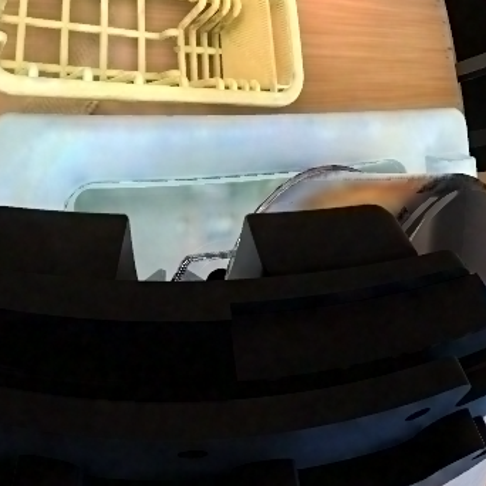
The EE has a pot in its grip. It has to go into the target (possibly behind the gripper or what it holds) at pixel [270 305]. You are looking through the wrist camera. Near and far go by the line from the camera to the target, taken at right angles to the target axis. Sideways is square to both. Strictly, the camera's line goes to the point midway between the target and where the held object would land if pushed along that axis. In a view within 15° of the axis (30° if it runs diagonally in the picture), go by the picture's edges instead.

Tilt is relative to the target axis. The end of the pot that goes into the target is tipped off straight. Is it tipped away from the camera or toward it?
toward
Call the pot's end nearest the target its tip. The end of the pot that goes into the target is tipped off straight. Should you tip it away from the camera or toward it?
away
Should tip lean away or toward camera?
away
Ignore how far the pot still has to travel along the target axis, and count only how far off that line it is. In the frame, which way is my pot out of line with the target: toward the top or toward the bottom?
top
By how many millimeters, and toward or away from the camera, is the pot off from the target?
6.3 mm away from the camera.
